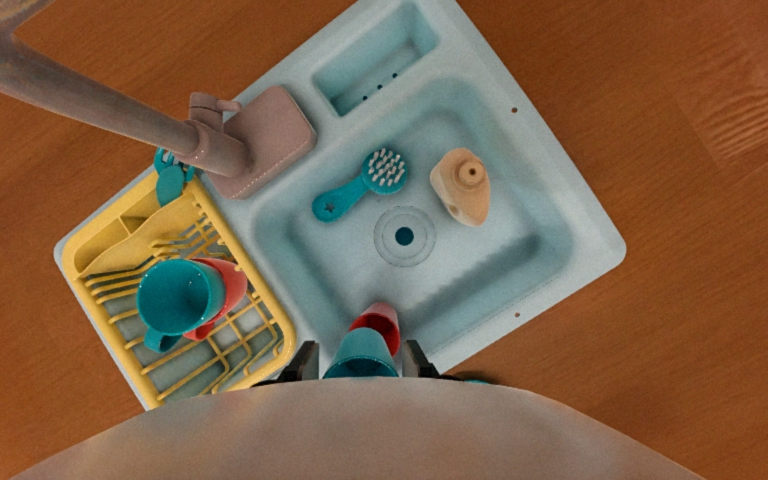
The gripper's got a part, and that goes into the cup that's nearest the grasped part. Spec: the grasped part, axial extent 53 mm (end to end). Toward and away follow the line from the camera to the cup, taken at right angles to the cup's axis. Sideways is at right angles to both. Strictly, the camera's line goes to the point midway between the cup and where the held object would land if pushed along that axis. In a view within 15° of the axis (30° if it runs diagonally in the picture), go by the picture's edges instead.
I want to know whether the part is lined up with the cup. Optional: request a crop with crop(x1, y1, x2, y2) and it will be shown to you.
crop(320, 280, 430, 390)
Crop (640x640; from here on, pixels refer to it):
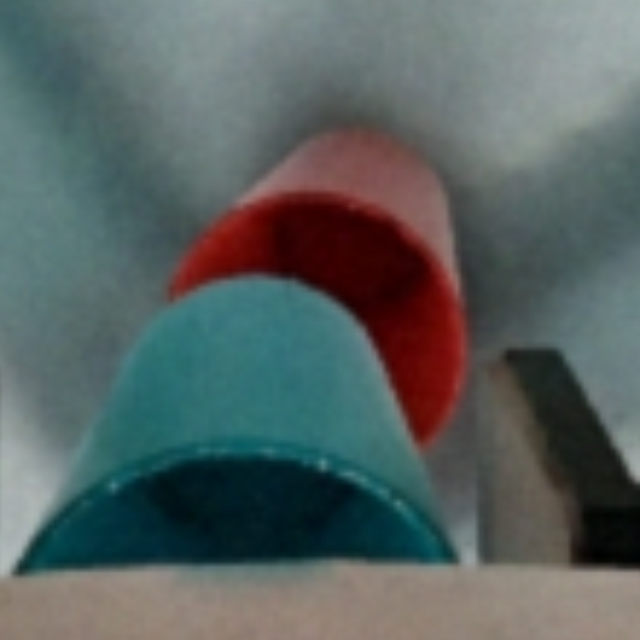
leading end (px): [253, 409]
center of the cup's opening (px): [312, 343]
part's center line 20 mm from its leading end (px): [248, 494]
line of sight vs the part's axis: 24 deg
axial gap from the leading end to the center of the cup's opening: 36.1 mm
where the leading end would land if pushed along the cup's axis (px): [300, 294]

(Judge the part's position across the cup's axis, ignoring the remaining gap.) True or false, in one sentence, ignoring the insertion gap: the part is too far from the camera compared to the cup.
False, it is not too far from the camera.

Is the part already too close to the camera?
Yes

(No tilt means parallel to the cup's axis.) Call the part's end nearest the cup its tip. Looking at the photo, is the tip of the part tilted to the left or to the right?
To the left.
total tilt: 9 deg
